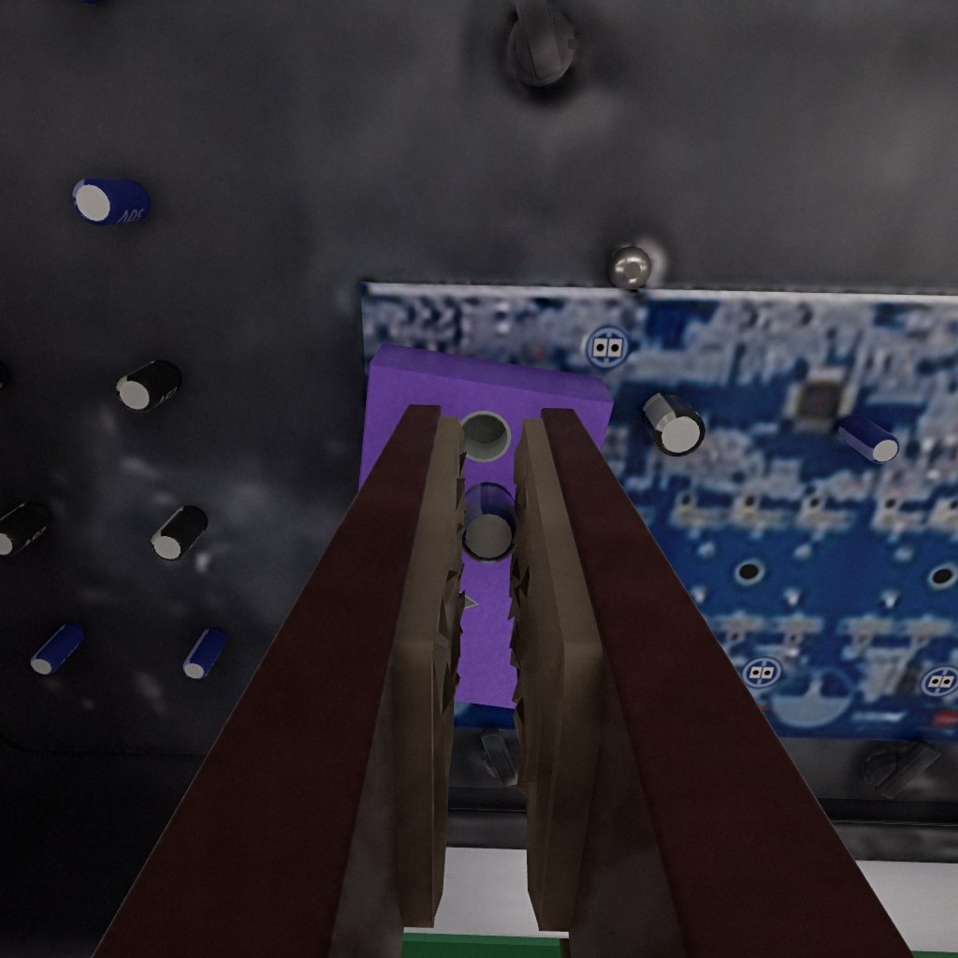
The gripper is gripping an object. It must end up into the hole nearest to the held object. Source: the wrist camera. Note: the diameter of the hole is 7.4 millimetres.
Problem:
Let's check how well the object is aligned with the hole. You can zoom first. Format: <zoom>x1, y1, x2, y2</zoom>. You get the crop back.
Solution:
<zoom>350, 350, 650, 650</zoom>
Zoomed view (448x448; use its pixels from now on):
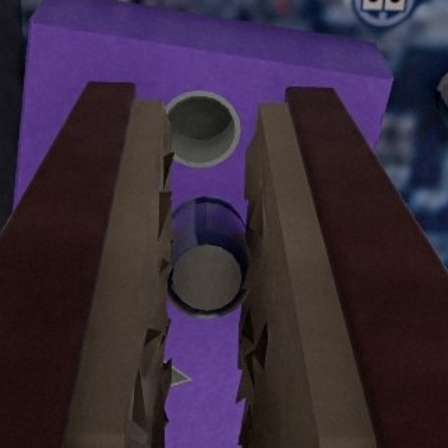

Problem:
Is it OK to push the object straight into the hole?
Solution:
No. Swing the object's rear end 11 degrees away from the camera, pivoting on its leading end. Move the object 0.0008 m left and 0.0017 m away from the camera. Then push it straight in.

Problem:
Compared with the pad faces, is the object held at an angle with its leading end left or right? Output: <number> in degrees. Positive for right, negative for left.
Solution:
0

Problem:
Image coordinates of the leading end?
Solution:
(205, 232)

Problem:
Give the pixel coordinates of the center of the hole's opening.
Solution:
(199, 129)

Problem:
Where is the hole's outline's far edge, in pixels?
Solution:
(198, 163)

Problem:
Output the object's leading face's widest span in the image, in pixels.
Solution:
81 px

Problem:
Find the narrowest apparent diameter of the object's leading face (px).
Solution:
77 px

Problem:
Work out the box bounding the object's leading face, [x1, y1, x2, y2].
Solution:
[165, 193, 245, 271]

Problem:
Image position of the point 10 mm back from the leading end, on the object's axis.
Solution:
(206, 273)

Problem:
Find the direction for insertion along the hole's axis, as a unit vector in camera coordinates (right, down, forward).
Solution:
[0.02, -0.42, 0.91]

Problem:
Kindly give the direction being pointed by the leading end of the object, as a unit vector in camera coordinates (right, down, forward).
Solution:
[0.00, -0.24, 0.97]

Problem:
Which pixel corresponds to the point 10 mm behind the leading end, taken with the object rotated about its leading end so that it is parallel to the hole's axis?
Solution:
(204, 299)

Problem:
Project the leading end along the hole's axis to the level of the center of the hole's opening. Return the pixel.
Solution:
(207, 114)

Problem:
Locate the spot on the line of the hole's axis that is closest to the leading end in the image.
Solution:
(194, 251)
